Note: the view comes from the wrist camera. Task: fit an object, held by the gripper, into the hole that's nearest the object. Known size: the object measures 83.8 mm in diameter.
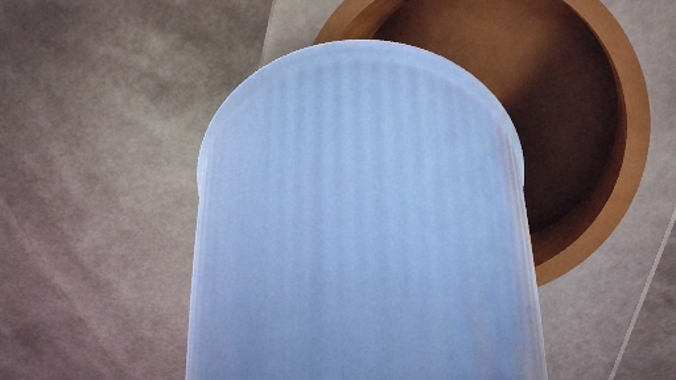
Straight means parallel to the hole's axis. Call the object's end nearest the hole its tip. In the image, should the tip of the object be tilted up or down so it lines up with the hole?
down

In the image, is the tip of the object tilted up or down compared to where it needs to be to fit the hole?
up

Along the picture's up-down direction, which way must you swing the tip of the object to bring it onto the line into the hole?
Downward

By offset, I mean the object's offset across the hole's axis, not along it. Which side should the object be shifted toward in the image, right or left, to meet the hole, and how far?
Right, 22 mm

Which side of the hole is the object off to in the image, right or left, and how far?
Left, 22 mm

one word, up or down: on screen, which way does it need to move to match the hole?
up

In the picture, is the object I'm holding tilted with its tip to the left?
Yes

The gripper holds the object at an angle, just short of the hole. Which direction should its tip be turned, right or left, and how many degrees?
Right, 15 degrees

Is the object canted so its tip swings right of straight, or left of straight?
Left
